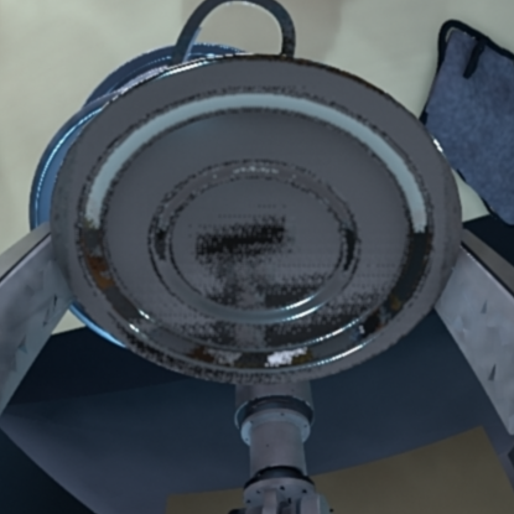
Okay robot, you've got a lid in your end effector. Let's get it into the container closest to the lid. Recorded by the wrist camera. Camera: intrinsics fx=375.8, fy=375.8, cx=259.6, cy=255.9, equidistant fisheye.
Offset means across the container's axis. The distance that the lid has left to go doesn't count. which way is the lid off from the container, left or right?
right
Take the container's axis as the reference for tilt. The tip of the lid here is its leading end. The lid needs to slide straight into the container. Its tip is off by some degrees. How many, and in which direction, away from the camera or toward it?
13 degrees, toward the camera.
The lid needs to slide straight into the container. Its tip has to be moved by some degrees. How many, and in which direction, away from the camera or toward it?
13 degrees, away from the camera.
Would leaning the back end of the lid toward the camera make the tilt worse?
No
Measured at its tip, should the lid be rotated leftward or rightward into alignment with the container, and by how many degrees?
Rightward, 2°
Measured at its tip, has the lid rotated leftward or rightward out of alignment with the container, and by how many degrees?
Leftward, 2°
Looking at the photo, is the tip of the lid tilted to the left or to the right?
To the left.
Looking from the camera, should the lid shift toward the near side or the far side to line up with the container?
Far side
